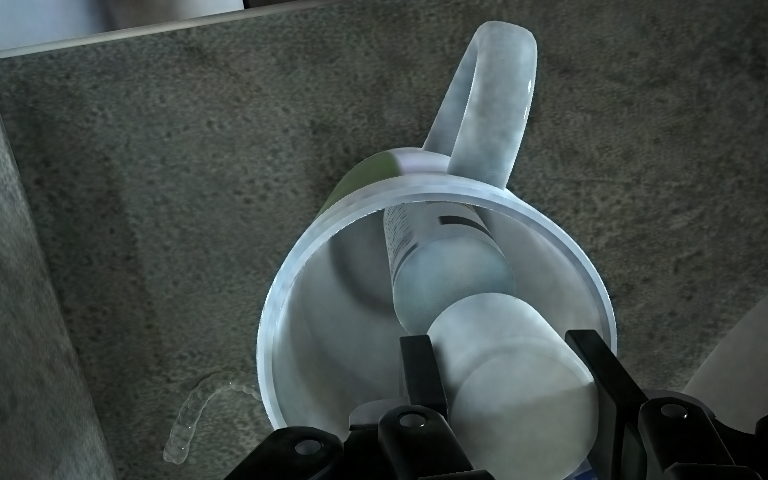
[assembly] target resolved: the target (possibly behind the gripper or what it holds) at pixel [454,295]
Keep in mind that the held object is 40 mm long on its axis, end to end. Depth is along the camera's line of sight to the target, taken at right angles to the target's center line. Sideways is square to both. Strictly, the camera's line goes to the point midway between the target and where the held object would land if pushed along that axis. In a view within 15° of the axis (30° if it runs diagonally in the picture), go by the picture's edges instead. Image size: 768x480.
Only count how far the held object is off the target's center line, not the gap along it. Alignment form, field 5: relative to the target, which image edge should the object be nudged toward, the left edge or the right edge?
Left edge
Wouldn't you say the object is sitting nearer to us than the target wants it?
No
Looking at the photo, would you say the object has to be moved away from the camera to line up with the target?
No
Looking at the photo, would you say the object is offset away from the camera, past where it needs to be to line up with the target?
Yes
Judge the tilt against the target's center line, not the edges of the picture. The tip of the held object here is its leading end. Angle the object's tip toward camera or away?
toward
